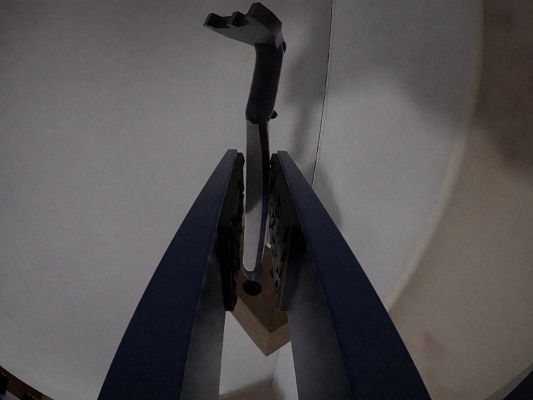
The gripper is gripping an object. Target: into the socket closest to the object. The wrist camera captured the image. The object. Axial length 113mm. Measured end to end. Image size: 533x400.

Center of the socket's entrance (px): x=252, y=287
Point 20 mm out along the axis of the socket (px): x=252, y=262
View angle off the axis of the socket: 39°
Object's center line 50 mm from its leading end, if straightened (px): x=254, y=188
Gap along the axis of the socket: 11 mm
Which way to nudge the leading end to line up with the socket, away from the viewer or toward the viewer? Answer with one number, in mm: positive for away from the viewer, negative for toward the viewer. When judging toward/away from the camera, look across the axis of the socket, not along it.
0
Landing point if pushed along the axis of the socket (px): x=252, y=287
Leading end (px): x=252, y=274
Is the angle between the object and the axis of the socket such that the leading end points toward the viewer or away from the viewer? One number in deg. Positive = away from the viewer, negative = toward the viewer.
8
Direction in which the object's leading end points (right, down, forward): [-0.06, 0.79, 0.60]
